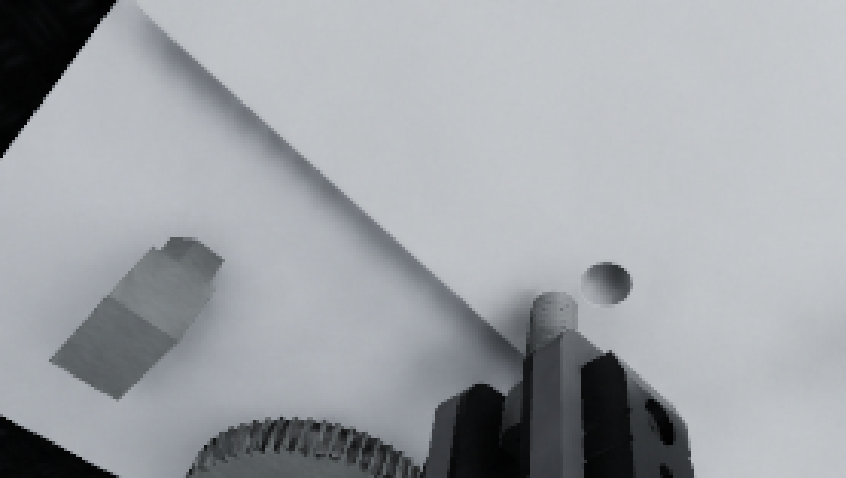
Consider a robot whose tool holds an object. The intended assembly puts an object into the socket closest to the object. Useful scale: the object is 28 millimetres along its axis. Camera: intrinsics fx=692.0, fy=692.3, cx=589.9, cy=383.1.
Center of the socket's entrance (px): (605, 285)
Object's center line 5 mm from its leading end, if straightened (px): (553, 326)
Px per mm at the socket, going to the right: 5.7
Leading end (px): (554, 308)
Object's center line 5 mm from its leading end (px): (552, 329)
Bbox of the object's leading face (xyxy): [531, 291, 577, 324]
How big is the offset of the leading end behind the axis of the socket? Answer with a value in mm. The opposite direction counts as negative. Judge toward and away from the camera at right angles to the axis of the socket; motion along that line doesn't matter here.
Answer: +0.9
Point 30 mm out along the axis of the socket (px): (611, 403)
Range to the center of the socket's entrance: 12.2 cm
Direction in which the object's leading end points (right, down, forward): [0.03, -0.78, 0.63]
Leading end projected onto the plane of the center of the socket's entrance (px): (555, 290)
